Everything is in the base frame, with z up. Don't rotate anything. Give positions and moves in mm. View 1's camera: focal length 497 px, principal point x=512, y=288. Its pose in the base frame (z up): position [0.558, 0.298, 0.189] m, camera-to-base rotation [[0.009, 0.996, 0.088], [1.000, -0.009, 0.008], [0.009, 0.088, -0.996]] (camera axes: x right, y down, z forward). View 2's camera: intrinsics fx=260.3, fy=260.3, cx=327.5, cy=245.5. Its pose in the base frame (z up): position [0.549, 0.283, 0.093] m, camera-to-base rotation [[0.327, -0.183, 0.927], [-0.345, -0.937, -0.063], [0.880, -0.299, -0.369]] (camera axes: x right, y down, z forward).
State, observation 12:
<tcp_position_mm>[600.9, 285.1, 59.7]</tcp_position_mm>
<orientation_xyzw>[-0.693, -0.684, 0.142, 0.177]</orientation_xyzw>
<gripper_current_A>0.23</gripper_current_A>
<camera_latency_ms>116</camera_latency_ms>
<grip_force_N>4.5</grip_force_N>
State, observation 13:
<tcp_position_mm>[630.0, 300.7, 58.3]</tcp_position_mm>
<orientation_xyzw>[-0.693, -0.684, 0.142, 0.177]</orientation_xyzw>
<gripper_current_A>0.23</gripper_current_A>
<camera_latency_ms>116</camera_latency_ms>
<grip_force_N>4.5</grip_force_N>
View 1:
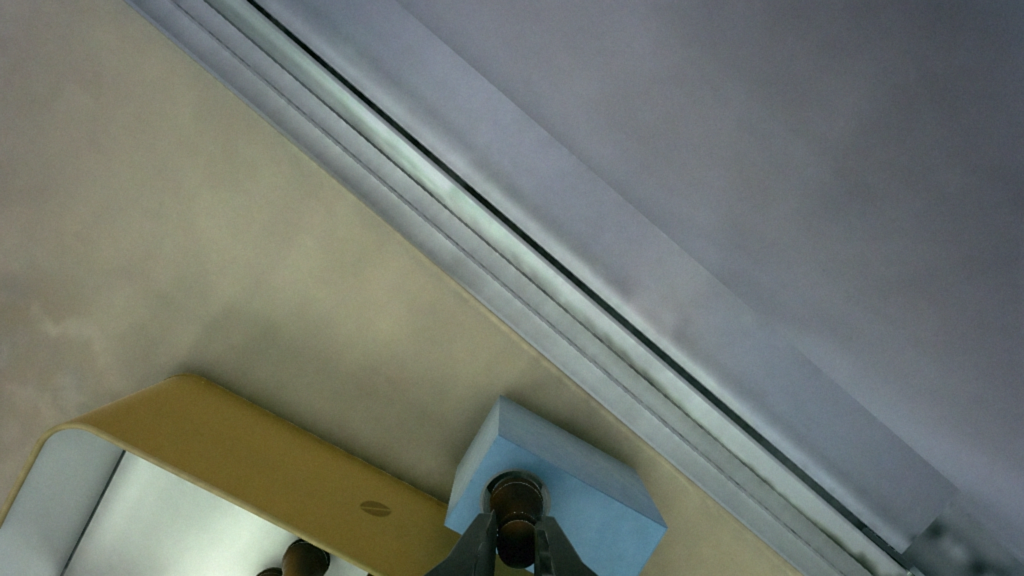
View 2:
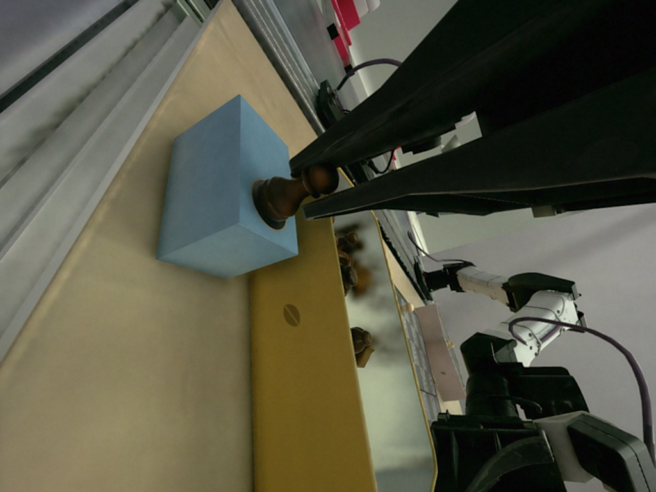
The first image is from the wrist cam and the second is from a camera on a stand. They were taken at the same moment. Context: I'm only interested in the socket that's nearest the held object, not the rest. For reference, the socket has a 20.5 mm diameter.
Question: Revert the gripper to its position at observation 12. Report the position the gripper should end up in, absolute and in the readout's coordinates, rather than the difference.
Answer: [600.9, 285.1, 59.7]
